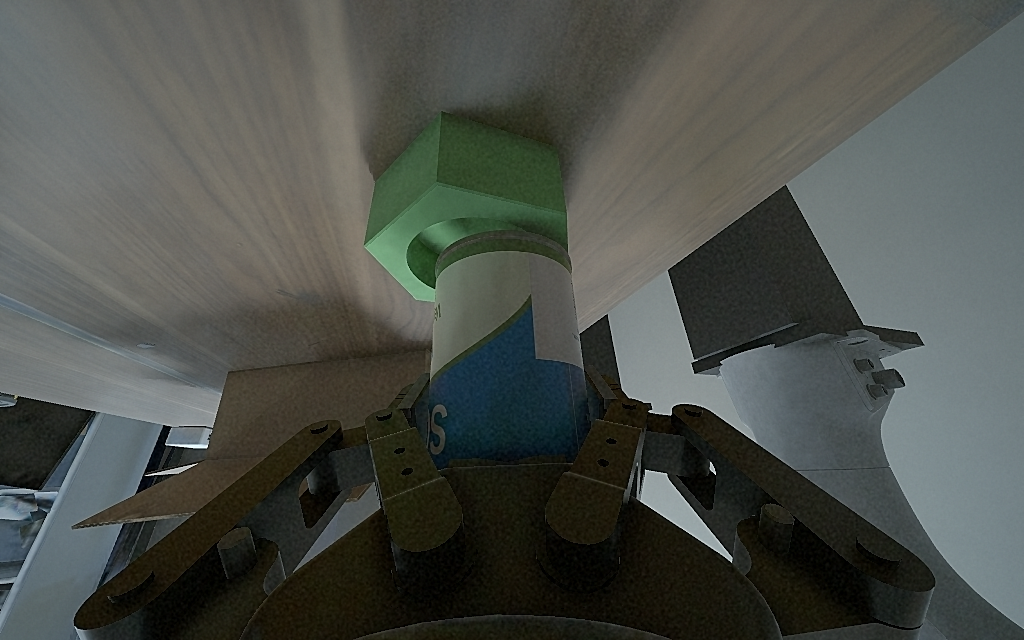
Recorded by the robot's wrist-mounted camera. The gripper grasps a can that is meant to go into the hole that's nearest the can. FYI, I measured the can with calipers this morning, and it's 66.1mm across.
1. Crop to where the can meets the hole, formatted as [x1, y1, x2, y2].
[310, 110, 670, 470]
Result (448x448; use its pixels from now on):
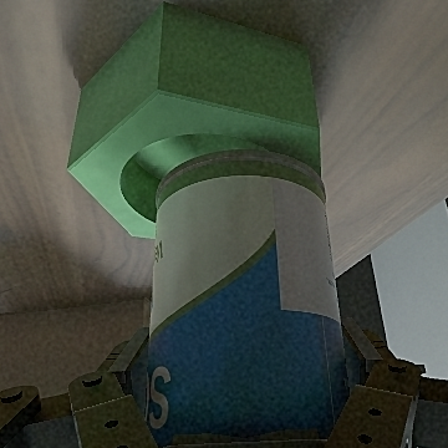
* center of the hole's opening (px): [208, 193]
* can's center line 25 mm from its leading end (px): [243, 260]
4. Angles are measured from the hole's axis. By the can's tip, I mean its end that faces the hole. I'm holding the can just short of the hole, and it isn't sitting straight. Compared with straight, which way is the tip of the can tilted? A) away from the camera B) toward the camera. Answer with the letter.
B
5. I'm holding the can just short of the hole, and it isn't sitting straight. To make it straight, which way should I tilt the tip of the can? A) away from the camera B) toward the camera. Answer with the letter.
A
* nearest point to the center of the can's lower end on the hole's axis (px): [208, 201]
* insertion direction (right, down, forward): [-0.05, -0.91, 0.42]
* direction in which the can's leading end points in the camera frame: [-0.04, -0.92, 0.38]
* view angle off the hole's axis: 56 degrees
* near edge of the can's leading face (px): [244, 148]
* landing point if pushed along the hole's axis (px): [241, 194]
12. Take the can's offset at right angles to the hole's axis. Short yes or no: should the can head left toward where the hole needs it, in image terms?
Yes
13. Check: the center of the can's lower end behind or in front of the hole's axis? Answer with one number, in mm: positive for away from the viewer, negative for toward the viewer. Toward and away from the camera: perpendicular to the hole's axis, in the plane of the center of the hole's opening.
+1.1
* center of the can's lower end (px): [241, 202]
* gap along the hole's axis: 3.7 mm
